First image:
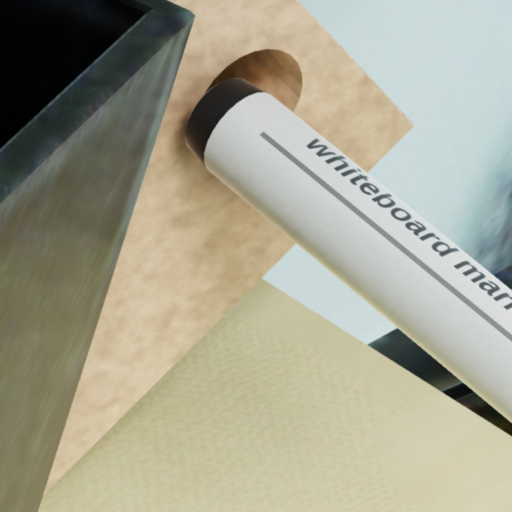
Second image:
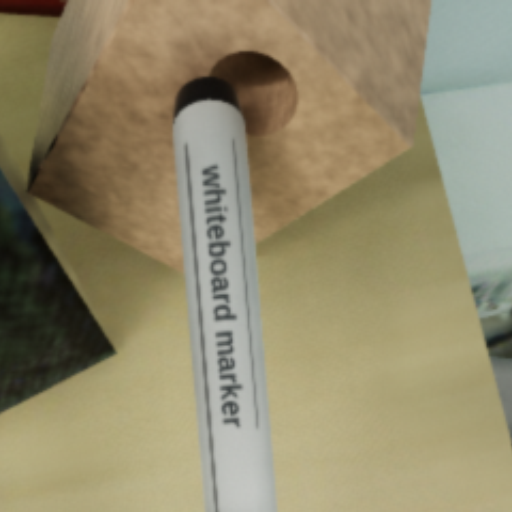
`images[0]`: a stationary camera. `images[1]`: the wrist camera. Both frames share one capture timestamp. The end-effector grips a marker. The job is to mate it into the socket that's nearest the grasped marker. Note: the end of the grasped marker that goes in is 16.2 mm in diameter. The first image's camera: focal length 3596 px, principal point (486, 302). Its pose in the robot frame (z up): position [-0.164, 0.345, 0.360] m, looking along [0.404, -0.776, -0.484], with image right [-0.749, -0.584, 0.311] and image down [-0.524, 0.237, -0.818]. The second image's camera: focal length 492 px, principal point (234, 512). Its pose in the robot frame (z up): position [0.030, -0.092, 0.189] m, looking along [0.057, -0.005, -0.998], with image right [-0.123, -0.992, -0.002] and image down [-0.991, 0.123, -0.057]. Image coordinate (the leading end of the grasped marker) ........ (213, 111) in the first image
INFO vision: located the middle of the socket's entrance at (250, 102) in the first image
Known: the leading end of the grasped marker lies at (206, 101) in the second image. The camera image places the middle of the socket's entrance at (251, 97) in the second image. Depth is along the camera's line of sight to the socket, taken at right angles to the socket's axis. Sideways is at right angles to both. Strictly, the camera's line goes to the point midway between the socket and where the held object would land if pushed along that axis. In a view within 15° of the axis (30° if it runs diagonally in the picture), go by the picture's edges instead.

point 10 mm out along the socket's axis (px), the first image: (282, 134)
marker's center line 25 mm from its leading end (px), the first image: (317, 196)
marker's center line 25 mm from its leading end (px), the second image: (215, 212)
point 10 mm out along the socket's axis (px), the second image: (245, 139)
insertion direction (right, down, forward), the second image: [0.14, -0.99, 0.06]
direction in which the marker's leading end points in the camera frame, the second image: [-0.08, -1.00, 0.00]
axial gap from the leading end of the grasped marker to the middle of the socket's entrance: 3 mm
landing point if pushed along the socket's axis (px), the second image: (208, 88)
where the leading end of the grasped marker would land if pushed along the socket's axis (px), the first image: (203, 101)
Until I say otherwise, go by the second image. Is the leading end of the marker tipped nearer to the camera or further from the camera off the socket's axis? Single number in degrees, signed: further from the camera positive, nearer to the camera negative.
-1
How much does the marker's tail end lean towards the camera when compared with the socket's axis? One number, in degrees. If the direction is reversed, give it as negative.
-1
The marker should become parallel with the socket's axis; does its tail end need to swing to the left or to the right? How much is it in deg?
13 deg left
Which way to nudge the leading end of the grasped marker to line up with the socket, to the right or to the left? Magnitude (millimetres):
10 mm right
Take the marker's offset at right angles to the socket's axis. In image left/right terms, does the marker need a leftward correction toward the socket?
No
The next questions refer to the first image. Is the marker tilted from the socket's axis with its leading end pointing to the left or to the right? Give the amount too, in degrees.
5 deg left
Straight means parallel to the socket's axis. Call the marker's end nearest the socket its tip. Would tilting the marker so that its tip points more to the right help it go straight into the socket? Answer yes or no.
yes
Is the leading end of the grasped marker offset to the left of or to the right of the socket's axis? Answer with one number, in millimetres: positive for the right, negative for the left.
-5
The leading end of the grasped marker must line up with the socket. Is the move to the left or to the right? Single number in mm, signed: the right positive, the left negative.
5
